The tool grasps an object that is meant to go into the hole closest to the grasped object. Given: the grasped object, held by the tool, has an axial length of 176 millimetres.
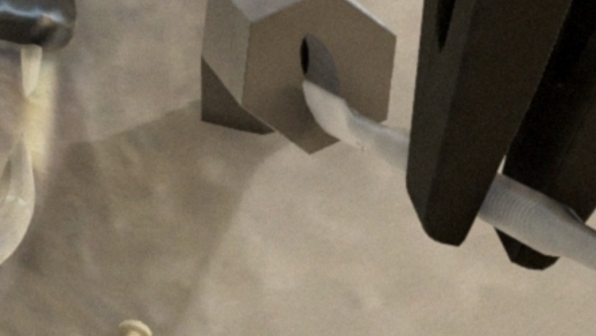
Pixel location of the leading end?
[309, 102]
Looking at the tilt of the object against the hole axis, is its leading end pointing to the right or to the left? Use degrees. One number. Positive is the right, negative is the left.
-1
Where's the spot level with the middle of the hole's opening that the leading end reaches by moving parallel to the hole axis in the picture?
[309, 102]
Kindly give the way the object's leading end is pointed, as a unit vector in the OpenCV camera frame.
[-0.18, -0.05, 0.98]
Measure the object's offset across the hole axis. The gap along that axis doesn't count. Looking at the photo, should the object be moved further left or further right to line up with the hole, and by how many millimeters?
Further right, 1.2 mm
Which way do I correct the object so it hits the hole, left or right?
right
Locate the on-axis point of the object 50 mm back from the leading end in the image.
[390, 144]
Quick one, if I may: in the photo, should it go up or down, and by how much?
Up, 3.4 mm
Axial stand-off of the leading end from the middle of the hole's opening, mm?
Hard to tell when looking along the axis: about 0 to 31 mm. A side view would help.
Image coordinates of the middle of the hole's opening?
[320, 71]
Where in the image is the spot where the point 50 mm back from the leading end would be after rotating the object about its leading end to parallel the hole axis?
[381, 181]
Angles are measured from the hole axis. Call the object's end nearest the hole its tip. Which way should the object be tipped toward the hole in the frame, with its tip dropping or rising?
rising
